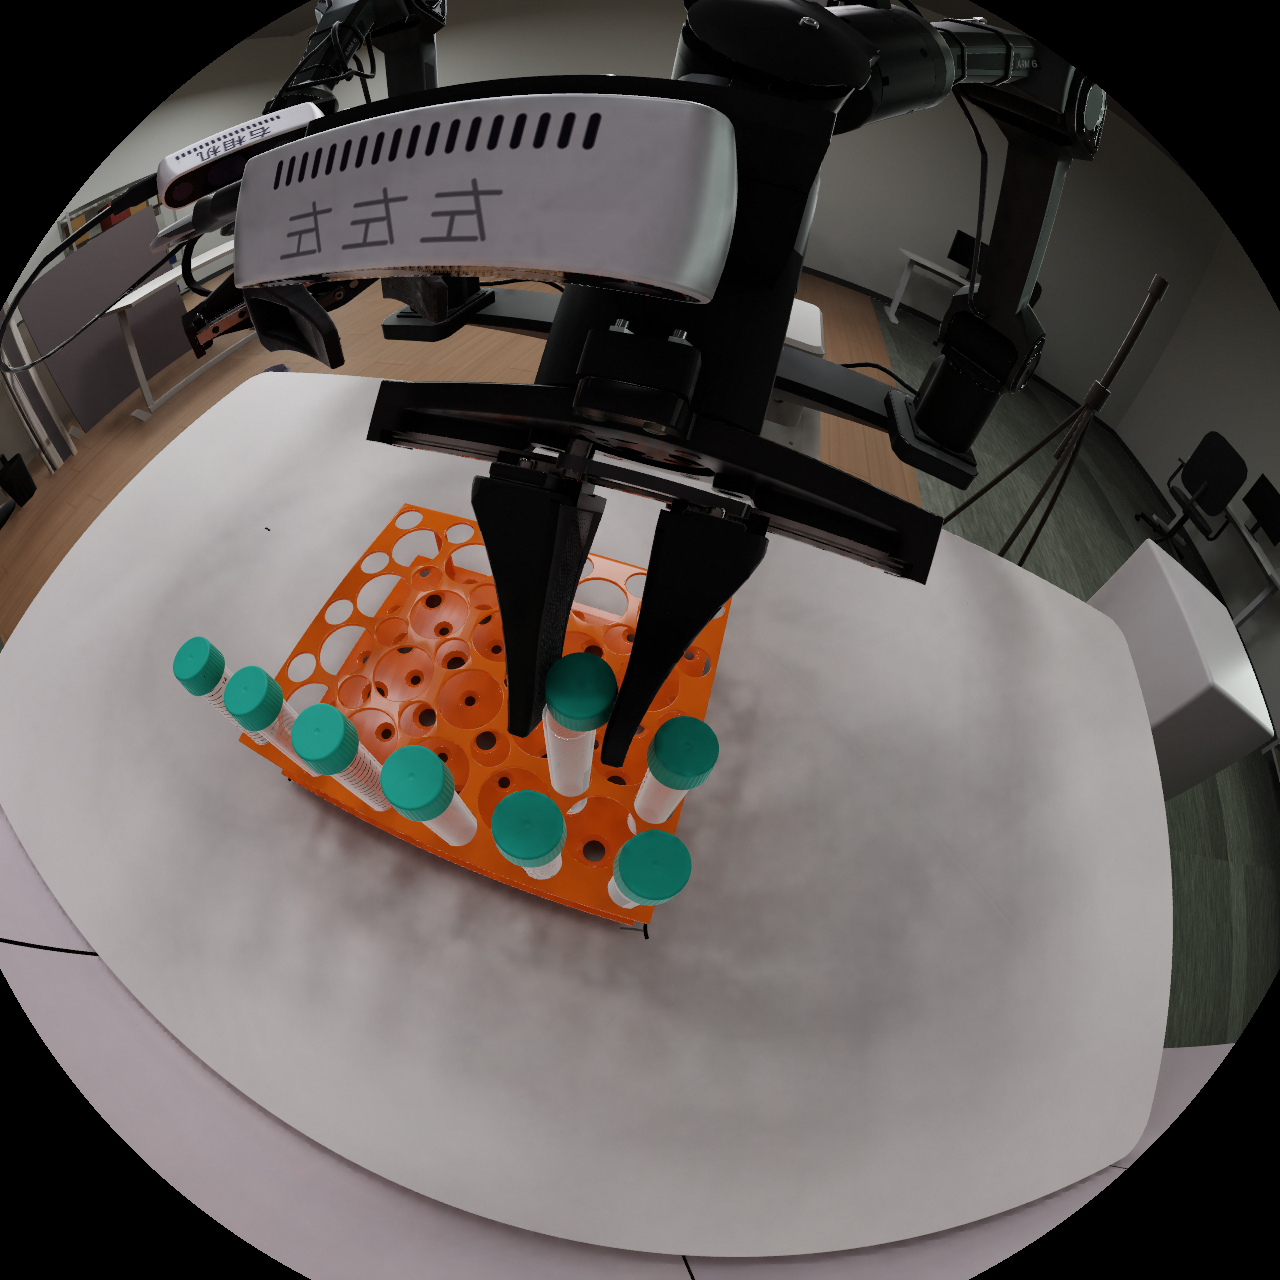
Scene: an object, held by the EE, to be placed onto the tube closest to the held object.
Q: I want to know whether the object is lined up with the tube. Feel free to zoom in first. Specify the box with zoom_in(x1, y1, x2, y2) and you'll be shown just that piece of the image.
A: zoom_in(490, 610, 640, 760)
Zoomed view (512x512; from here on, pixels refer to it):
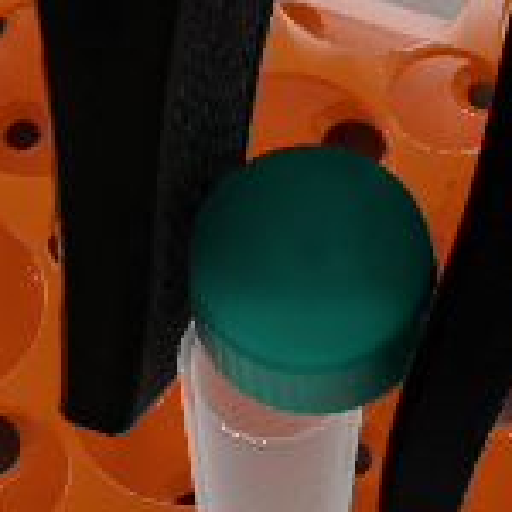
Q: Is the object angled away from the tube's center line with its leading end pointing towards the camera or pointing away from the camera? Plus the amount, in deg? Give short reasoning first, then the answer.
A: If it were straight, the object would be seen about 27° from end-on
It's seen about 18° from end-on
Its top leans 27 - 18 = 9° towards the camera, so its leading end points away from the camera
=> Away, 9 deg
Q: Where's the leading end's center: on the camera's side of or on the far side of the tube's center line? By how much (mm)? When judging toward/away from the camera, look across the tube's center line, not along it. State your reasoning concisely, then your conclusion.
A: Leading end at (314, 297), tube at (272, 361)
Gap along the axis ≈ 4.0 mm
Pushed straight on, it lands at (313, 317)
Its miss has a component of 45.8 px away from the camera
Scale that way ≈ 10.23 px/mm
Offset = 45.8 / 10.23 = 4.5 mm
=> Far side, 4.5 mm
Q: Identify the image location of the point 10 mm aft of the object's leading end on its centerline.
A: (310, 259)
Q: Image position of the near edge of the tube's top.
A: (269, 450)
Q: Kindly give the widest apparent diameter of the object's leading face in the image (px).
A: 246 px
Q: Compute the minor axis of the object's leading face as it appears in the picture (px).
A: 233 px
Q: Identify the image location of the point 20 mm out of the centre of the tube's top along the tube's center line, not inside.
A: (273, 252)
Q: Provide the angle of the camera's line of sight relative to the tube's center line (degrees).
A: 25 deg
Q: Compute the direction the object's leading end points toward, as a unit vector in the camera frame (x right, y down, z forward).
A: [-0.07, 0.41, 0.91]
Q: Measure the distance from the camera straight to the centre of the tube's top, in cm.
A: 14.9 cm
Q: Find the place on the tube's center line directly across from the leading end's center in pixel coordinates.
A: (272, 342)
